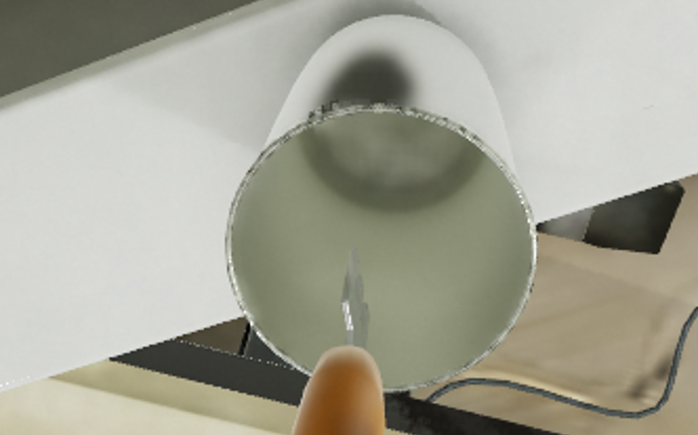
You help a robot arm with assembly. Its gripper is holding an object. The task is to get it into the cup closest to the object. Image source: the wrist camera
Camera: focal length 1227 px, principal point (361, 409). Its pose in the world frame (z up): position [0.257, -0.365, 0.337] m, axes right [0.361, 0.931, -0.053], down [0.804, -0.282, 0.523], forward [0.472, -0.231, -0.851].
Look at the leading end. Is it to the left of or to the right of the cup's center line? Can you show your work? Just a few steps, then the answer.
Leading end at (360, 281), cup at (380, 259)
Gap along the axis ≈ 22.2 mm
Pushed straight in, it lands at (366, 235)
Its miss has a component of 16.5 px to the left
Scale that way ≈ 4.75 px/mm
Offset = 16.5 / 4.75 = 3.5 mm
So: left
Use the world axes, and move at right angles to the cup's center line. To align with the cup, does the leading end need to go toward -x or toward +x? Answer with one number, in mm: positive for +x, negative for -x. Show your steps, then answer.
Move to the right ≈ 3.5 mm, along [0.45, 0.89, 0.00]
Move further from the camera ≈ 5.0 mm, along [0.89, -0.45, 0.00]
x: 3.5 × 0.45 + 5.0 × 0.89 = 6.0 mm
So: +6.0
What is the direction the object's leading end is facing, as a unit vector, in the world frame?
[0.01, 0.01, -1.00]
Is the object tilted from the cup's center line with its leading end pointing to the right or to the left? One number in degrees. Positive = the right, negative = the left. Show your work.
Leading end at (360, 281)
50 mm back along its center line: (338, 414)
If it were straight, that would be at (343, 417)
The difference has a component of 5.3 px to the left
At about 6.27 px/mm, that's 5.3 / 6.27 = 0.8 mm
Its rear end leans asin(0.8 / 50) = 1° that way, so its leading end points to the right
So: +1
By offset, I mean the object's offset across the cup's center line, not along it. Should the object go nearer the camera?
No
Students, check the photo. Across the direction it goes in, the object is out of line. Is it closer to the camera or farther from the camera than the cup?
Closer
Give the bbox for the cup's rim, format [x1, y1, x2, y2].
[231, 114, 530, 386]
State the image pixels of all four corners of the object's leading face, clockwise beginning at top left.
(350, 245), (356, 245), (370, 316), (364, 316)
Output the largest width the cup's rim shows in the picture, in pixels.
299
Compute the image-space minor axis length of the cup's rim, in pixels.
273
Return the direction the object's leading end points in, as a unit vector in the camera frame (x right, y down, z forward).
[0.07, -0.51, 0.85]
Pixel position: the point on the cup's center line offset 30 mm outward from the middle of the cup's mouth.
(373, 324)
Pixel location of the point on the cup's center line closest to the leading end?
(375, 306)
